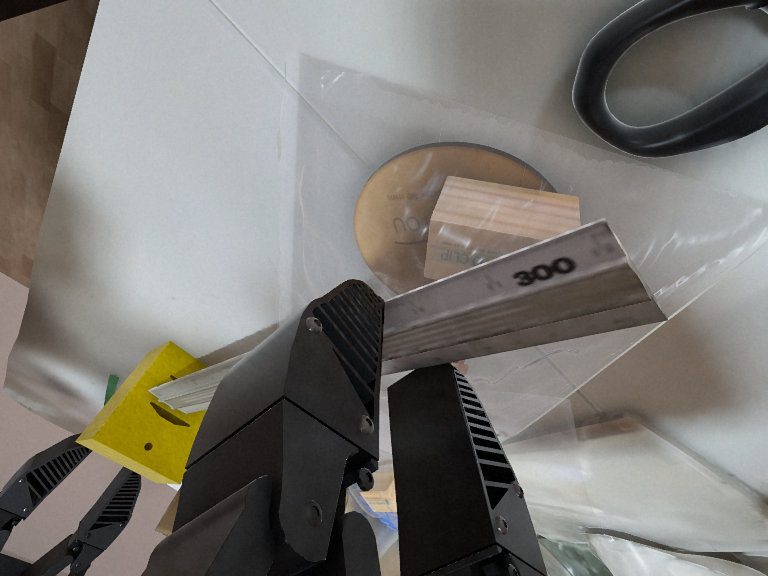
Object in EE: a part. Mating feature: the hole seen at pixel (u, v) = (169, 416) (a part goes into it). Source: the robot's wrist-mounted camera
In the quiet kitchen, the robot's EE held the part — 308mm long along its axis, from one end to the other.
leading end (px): [167, 403]
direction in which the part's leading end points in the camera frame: [-0.68, 0.28, 0.68]
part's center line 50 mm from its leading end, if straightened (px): [196, 395]
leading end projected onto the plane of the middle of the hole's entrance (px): [165, 403]
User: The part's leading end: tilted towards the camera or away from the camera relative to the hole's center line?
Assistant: away
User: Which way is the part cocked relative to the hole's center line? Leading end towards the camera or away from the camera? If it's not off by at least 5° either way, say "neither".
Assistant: neither
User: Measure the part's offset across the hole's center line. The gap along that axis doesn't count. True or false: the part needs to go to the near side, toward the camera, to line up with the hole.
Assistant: False
